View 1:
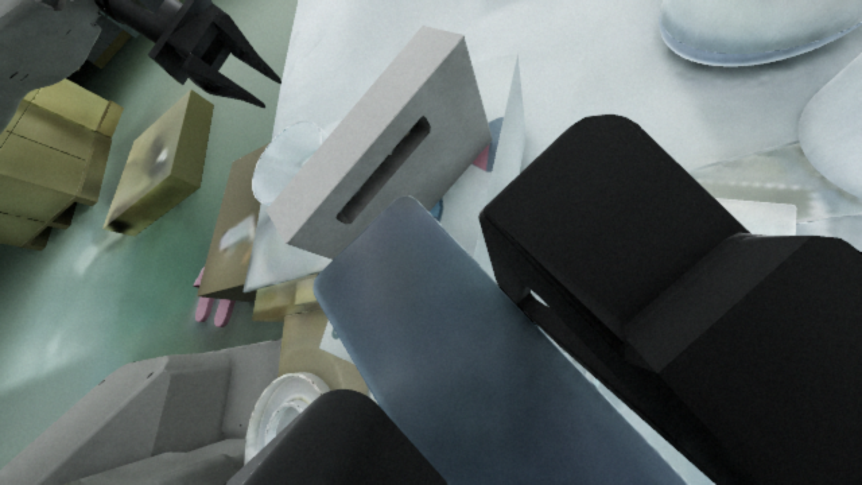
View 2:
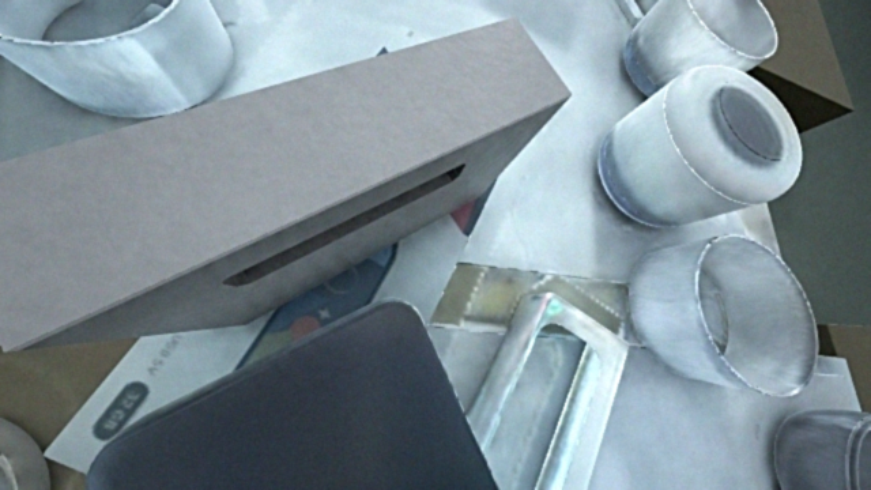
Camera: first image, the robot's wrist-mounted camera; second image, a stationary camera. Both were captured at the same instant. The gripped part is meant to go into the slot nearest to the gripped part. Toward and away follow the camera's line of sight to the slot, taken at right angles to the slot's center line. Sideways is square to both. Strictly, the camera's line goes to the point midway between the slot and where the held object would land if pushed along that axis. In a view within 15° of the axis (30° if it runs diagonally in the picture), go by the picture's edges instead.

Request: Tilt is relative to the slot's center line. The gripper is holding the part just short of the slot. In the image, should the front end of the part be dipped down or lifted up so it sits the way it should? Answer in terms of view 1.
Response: down
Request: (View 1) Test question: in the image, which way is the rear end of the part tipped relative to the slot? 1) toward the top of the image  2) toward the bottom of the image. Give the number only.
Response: 2
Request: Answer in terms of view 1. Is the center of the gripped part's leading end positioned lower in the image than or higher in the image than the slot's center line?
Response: Lower
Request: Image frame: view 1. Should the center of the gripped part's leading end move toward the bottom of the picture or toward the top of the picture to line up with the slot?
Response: Up
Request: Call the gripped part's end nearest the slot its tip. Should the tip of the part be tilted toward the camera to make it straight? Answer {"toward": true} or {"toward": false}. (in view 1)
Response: {"toward": false}
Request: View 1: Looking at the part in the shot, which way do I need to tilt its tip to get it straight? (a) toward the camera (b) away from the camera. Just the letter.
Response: b
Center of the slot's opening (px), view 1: (384, 172)
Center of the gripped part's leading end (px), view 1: (358, 238)
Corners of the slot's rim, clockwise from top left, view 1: (423, 113), (432, 129), (348, 226), (333, 218)
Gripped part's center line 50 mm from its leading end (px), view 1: (417, 315)
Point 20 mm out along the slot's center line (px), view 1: (405, 189)
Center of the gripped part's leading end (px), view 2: (273, 352)
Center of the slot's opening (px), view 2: (363, 219)
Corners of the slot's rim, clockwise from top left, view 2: (216, 283), (468, 161), (457, 179), (242, 287)
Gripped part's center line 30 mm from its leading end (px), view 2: (325, 464)
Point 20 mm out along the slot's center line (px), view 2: (398, 276)
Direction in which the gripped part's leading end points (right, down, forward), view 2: [-0.41, -0.91, -0.02]
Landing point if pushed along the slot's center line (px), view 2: (234, 279)
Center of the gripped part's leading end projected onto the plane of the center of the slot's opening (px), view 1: (341, 217)
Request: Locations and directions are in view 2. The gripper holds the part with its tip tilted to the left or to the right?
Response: The tip is tilted to the right.
